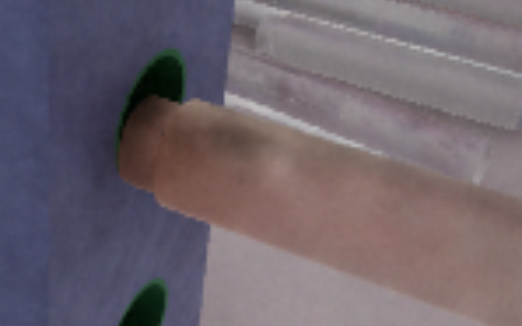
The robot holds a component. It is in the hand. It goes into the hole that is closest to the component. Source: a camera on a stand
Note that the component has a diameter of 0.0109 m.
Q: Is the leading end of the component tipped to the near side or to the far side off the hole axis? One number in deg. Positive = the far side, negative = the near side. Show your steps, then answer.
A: Leading end at [143, 140]
30 mm back along its center line: [444, 242]
If it were straight, that would be at [442, 258]
The difference has a component of 2.8 px to the near side
At about 1.69 px/mm, that's 2.8 / 1.69 = 1.7 mm
Its tail end leans asin(1.7 / 30) = 3° that way, so its leading end points to the far side
So: 3
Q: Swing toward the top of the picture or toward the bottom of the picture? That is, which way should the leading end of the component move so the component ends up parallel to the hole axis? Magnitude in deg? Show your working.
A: Leading end at [143, 140]
30 mm back along its center line: [444, 242]
If it were straight, that would be at [442, 258]
The difference has a component of 16.3 px toward the top of the picture
At about 11.78 px/mm, that's 16.3 / 11.78 = 1.4 mm
Its tail end leans asin(1.4 / 30) = 3° that way, so its leading end points toward the bottom of the picture
So: Up, 3 degrees
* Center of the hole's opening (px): [151, 114]
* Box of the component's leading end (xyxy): [117, 96, 166, 183]
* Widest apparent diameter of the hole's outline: 123 px
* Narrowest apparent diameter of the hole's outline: 50 px
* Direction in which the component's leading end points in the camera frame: [-0.80, -0.27, 0.53]
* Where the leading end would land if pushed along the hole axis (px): [132, 136]
